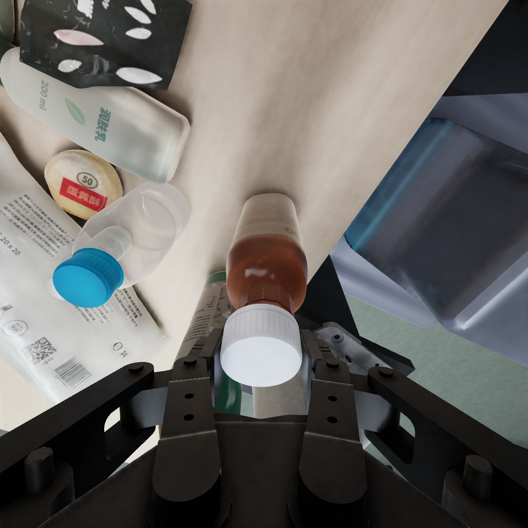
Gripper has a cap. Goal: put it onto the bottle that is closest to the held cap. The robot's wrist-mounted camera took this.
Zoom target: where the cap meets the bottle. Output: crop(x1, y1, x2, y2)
crop(200, 270, 330, 400)
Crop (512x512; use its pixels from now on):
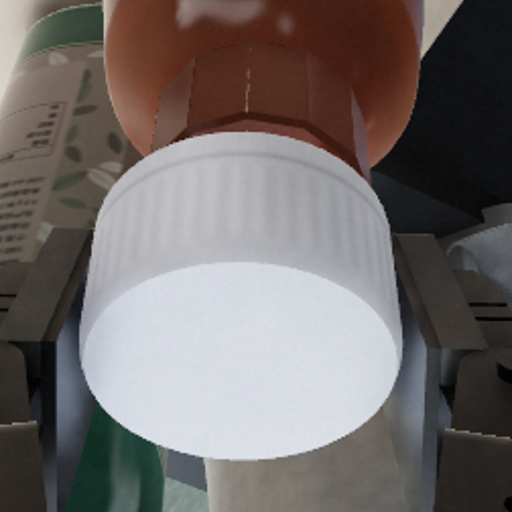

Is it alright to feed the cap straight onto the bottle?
No. Tilt the cap's rear end 4 deg towards the camera, pivoting on its leading end. Move the cap 0.2 cm right and 0.4 cm away from the camera. Then push it straight on.
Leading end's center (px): [242, 234]
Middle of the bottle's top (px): [255, 204]
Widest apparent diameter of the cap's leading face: 290 px
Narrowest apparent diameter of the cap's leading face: 202 px
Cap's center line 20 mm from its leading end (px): [240, 362]
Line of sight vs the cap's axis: 47 deg
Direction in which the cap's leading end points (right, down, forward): [0.01, -0.56, 0.83]

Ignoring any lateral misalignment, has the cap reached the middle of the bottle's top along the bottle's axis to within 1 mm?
No
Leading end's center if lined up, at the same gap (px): [253, 256]
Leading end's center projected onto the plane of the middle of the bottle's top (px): [245, 183]
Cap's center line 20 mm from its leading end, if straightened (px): [236, 354]
